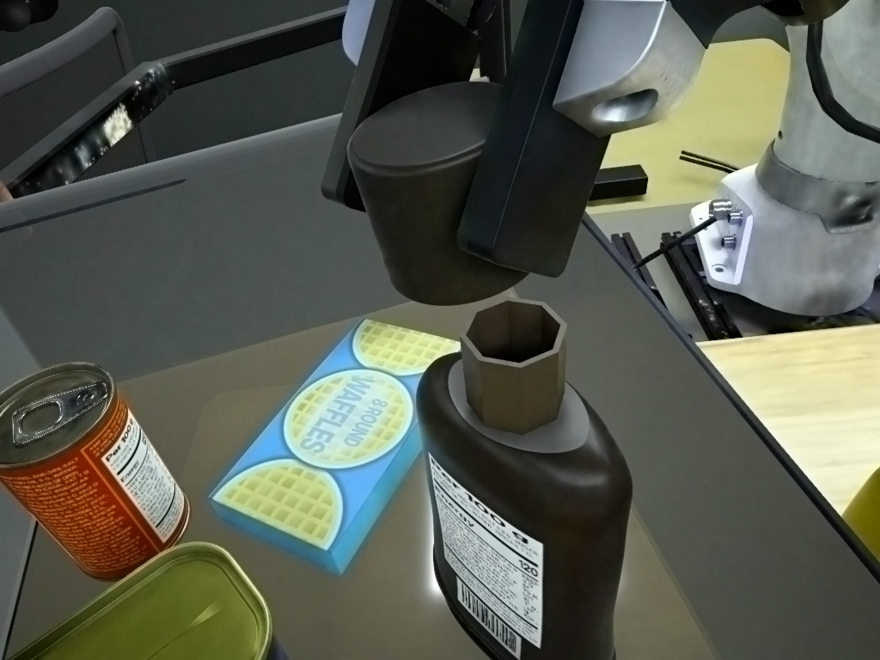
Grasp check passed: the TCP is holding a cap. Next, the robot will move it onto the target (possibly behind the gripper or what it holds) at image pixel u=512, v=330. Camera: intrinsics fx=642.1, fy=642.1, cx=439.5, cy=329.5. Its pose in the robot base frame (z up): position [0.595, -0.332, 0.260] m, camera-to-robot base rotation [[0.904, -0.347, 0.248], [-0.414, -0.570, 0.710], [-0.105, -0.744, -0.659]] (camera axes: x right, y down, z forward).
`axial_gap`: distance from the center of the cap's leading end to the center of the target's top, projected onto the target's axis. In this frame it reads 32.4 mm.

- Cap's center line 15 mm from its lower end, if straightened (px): (459, 181)
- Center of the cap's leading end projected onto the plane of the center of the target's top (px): (477, 373)

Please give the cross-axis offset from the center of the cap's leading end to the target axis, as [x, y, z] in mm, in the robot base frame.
[13.6, 8.5, 0.0]

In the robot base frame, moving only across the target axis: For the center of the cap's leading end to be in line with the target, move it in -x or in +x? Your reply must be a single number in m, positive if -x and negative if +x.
-0.014
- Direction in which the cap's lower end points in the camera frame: [0.25, 0.71, 0.66]
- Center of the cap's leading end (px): (466, 252)

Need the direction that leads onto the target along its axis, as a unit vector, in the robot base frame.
[0.00, 0.00, -1.00]

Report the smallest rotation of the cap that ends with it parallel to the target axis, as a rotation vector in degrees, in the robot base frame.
[3, 8, 0]
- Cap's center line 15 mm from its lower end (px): (447, 183)

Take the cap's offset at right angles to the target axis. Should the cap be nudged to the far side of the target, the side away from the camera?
Yes

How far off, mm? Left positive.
9 mm

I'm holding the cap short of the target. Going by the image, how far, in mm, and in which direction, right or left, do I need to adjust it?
9 mm, right

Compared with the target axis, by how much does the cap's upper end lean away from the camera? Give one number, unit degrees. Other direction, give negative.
-1

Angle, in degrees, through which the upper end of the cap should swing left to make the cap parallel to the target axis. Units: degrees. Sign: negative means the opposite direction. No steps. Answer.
-8

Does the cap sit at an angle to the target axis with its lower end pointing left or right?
Right
